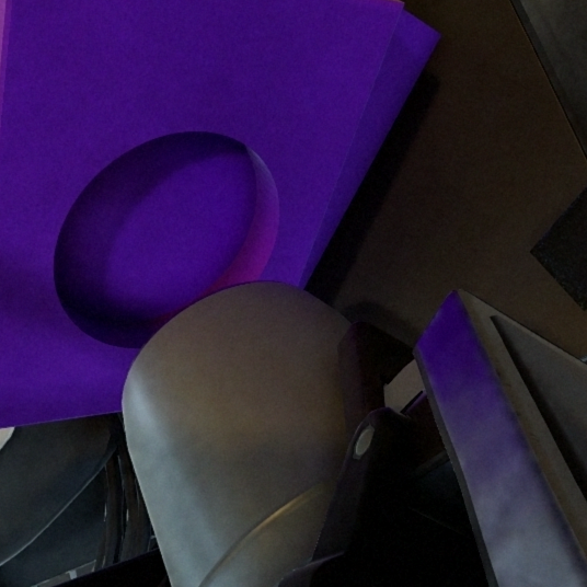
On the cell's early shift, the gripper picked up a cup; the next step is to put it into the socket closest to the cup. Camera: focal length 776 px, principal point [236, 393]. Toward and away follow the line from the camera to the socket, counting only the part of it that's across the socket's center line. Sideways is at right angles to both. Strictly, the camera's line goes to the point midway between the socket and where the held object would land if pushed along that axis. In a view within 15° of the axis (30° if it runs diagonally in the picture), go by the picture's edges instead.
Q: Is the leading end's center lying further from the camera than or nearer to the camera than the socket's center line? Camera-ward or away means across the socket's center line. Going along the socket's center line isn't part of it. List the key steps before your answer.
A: Leading end at [226, 368], socket at [173, 250]
Gap along the axis ≈ 33.2 mm
Pushed straight in, it lands at [170, 294]
Its miss has a component of 33.5 px further from the camera
Scale that way ≈ 2.73 px/mm
Offset = 33.5 / 2.73 = 12.3 mm
So: further
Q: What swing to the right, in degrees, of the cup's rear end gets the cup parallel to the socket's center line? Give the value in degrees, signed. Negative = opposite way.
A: 4
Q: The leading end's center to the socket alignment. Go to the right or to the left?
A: right
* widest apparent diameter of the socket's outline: 249 px
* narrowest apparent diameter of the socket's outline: 189 px
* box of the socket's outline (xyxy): [53, 132, 278, 348]
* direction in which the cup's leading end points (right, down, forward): [-0.43, -0.68, 0.59]
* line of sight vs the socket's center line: 42°
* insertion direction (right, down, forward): [-0.47, -0.64, 0.60]
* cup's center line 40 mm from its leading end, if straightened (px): [310, 481]
